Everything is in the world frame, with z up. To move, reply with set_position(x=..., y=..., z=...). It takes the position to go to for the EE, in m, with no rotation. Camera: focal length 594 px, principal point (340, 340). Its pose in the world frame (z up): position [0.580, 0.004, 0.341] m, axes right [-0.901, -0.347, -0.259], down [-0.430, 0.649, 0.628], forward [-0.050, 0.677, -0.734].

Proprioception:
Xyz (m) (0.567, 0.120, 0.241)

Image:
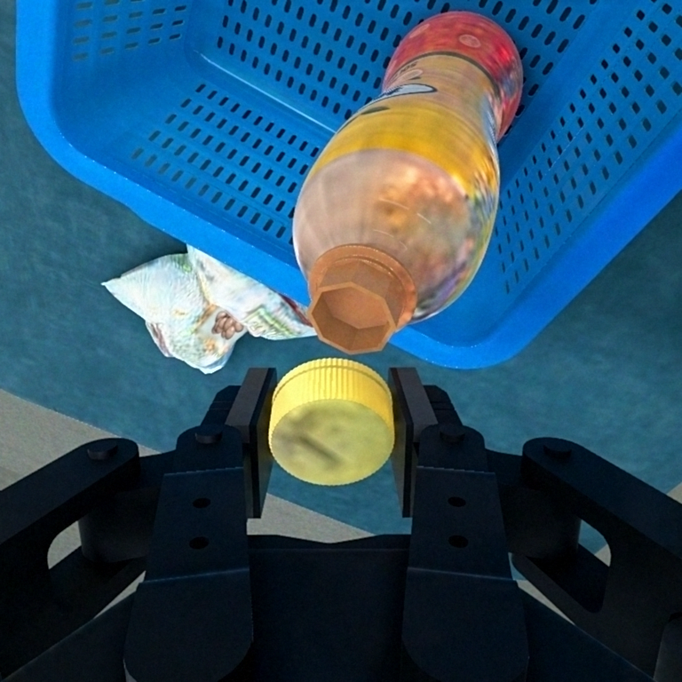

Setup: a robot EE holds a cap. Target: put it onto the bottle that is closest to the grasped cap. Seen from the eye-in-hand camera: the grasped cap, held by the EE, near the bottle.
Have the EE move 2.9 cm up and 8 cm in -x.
set_position(x=0.487, y=0.120, z=0.270)
